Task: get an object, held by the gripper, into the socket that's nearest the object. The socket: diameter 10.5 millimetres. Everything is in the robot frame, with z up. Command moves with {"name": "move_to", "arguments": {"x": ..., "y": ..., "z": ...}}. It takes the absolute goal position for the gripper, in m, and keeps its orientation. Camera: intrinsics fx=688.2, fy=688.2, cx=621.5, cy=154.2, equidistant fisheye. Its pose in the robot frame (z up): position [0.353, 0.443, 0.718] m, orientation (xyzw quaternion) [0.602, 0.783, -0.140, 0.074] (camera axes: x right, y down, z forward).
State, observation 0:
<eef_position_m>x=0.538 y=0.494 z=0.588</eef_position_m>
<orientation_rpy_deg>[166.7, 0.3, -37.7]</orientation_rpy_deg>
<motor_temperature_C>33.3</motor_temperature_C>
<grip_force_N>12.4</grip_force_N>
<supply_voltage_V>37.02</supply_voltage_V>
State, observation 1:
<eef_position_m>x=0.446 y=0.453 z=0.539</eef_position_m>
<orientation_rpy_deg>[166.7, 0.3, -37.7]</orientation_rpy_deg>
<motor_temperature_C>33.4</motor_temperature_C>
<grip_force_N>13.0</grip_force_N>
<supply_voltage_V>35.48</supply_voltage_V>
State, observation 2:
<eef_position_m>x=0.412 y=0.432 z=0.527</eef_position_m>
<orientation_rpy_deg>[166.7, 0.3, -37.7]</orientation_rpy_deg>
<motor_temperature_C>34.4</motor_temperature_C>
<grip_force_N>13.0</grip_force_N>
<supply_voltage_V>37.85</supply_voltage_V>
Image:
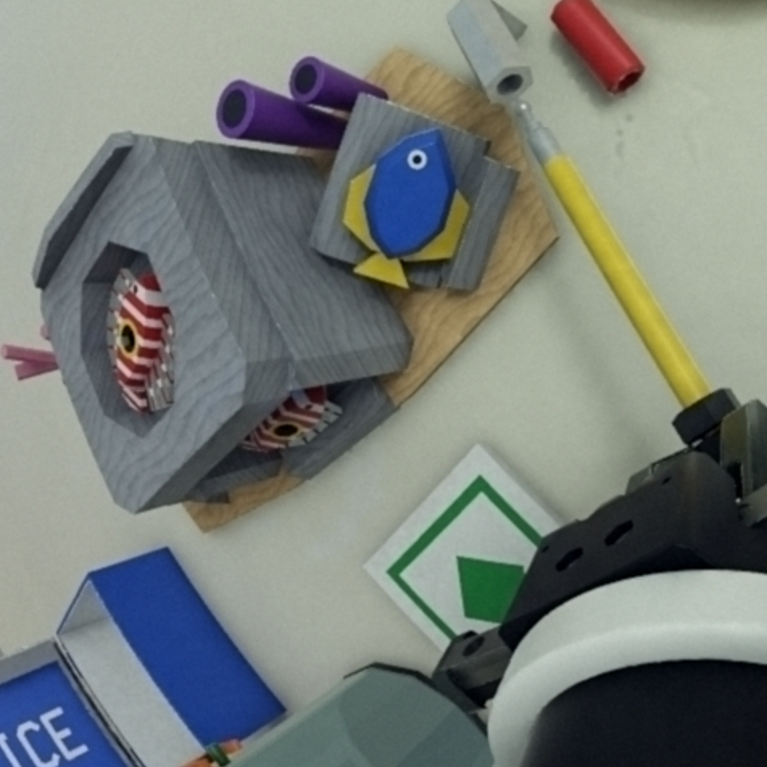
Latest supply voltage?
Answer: 37.85 V

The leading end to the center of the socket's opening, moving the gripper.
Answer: {"name": "move_to", "arguments": {"x": 0.407, "y": 0.425, "z": 0.523}}

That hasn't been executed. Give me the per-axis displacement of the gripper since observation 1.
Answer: x=-0.034 y=-0.021 z=-0.012
